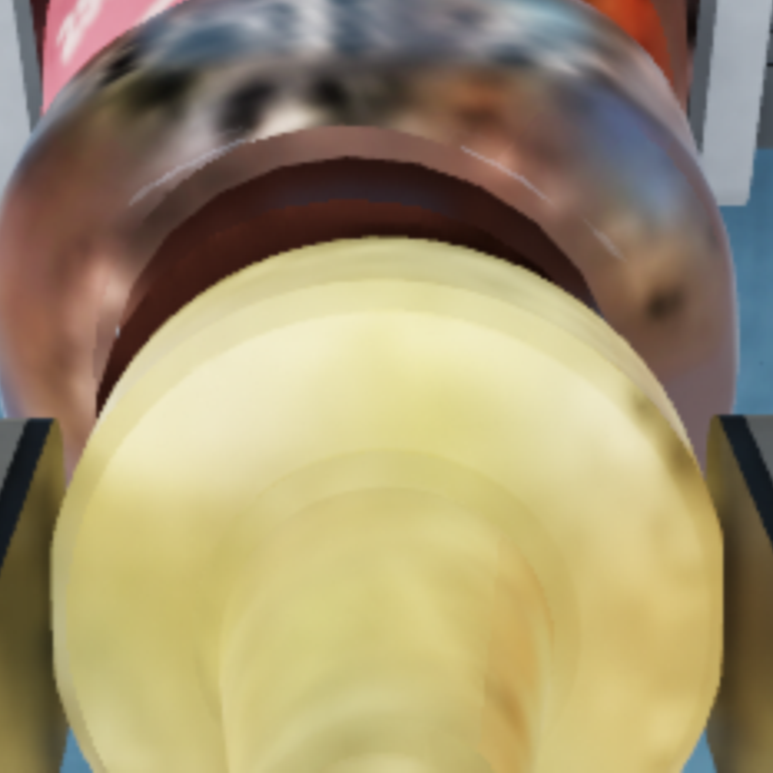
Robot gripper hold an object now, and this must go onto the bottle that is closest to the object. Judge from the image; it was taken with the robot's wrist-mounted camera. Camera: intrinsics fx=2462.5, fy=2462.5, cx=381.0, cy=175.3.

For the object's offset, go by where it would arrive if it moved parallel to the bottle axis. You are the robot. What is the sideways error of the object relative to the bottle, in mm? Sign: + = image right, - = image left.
+2.0 mm

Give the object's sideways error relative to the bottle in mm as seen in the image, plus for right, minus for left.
+2.0 mm

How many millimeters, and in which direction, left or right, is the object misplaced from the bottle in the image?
2.0 mm, right

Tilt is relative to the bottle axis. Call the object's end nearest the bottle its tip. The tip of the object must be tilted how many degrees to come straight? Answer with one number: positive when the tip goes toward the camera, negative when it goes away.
+11°

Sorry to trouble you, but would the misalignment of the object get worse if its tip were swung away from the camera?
Yes

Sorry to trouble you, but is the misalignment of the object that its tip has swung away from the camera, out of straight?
Yes

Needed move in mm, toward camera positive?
3.2 mm

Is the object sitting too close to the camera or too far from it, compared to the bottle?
Too far
